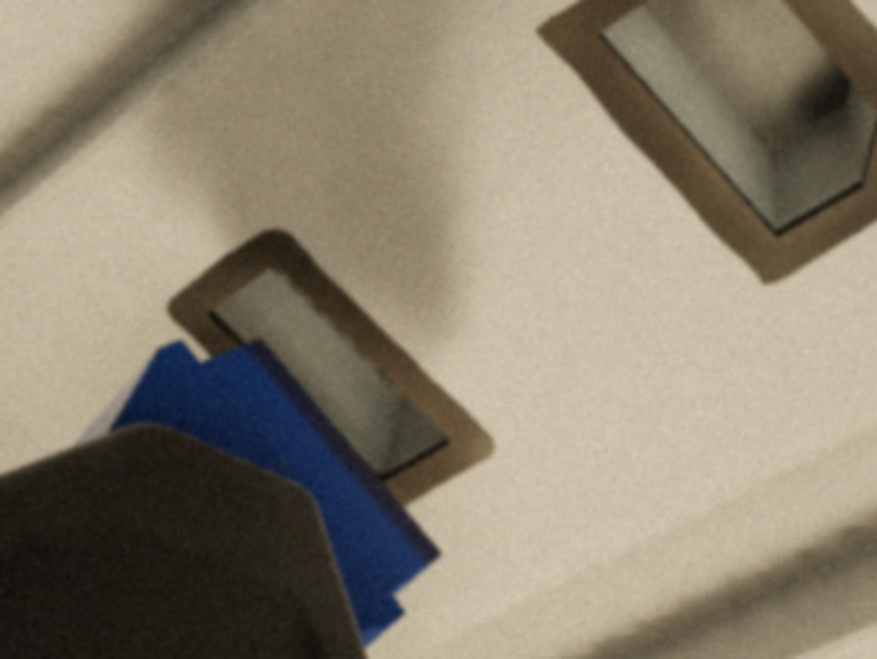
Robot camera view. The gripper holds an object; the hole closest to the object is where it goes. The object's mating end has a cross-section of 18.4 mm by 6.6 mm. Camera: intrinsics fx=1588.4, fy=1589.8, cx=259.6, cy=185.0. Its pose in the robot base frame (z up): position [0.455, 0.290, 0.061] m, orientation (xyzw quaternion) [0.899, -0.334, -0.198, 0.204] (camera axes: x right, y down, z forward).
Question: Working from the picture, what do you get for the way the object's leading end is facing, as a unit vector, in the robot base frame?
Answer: [0.01, -0.45, -0.89]

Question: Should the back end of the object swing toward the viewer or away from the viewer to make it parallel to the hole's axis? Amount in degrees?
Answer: 16° away

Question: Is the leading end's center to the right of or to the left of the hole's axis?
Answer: right

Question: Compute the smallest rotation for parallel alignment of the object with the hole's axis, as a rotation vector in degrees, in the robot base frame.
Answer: [27, 0, 0]

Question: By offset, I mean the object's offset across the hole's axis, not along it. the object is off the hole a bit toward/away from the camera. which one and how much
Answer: toward, 2.3 mm

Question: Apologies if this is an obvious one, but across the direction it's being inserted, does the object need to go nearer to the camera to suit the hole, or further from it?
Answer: further

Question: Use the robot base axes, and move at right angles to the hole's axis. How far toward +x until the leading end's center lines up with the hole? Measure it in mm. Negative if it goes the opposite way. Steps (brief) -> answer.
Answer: Move to the right ≈ -1.2 mm, along [0.56, -0.83, 0.00]
Move away from the viewer ≈ 2.3 mm, along [-0.83, -0.56, 0.00]
x: -1.2 × 0.56 + 2.3 × -0.83 = -2.6 mm
Answer: -2.6

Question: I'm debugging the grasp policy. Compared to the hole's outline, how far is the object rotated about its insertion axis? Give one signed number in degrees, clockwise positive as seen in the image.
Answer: -11°

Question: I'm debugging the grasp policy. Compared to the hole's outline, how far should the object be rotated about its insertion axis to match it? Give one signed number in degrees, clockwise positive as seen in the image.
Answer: 11°

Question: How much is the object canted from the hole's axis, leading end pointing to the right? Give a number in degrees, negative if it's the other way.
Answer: 22
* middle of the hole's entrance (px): x=329, y=378
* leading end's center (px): x=320, y=472
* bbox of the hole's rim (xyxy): [204, 263, 454, 485]
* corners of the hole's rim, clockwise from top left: x=204, y=313, x=276, y=263, x=454, y=442, x=379, y=485
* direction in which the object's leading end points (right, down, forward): [0.51, -0.13, 0.85]
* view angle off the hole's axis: 39°
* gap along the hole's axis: 12.7 mm
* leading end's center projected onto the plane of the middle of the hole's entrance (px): x=352, y=359
